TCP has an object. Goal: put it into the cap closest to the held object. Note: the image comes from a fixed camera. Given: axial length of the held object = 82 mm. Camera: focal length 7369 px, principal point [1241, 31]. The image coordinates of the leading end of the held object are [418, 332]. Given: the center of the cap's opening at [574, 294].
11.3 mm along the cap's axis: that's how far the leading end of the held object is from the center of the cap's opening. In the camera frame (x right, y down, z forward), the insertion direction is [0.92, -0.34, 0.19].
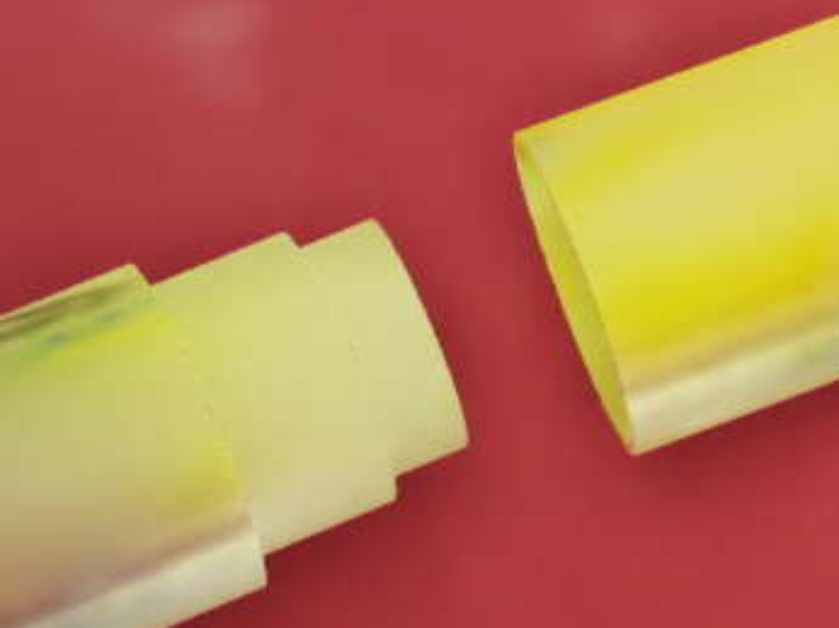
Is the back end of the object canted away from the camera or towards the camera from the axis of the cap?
Towards
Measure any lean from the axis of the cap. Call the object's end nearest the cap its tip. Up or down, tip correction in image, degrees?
Down 2°
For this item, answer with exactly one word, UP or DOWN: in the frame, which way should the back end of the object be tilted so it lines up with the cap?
UP
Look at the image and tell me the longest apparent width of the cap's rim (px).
302 px
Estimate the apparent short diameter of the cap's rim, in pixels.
30 px
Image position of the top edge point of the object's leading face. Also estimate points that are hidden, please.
[370, 218]
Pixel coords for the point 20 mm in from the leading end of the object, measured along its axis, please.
[150, 444]
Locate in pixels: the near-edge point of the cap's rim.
[589, 289]
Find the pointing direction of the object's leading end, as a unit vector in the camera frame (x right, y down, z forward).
[0.90, -0.37, 0.23]
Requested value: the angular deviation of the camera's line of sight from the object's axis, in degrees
83°
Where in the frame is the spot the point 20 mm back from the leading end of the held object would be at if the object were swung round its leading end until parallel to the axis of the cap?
[145, 433]
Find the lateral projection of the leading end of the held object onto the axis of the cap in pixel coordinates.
[422, 350]
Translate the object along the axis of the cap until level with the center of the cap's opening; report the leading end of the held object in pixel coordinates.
[571, 276]
